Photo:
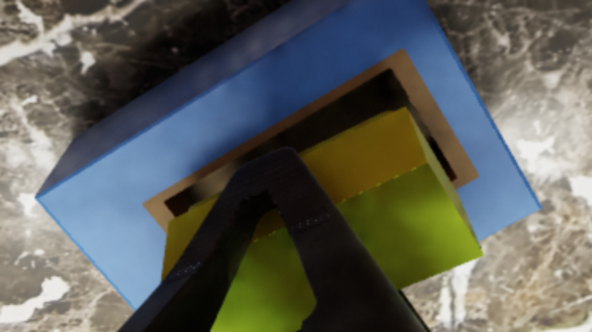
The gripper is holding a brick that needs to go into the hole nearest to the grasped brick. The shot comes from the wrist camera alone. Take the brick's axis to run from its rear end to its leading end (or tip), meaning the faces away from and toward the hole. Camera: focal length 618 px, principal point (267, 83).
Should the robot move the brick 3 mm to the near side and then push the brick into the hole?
No. That move goes the wrong way. Tilt the brick's rear end 14 deg to the near side, pivoting on its leading end. Shift the brick 3 mm to the far side. Then push it straight in.

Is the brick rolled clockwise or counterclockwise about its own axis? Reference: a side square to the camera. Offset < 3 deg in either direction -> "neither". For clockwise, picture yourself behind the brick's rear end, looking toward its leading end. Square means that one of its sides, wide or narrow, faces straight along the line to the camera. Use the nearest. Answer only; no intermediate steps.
Counterclockwise

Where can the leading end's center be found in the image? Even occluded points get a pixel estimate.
(310, 193)

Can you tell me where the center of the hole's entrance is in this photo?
(309, 190)

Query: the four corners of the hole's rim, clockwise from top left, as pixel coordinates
(162, 201), (390, 67), (458, 178), (239, 297)

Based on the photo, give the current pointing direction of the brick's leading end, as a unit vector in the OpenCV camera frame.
[-0.04, -0.55, 0.84]

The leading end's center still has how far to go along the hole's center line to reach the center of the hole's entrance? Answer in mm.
7 mm

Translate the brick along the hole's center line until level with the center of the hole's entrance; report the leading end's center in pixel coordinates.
(308, 179)
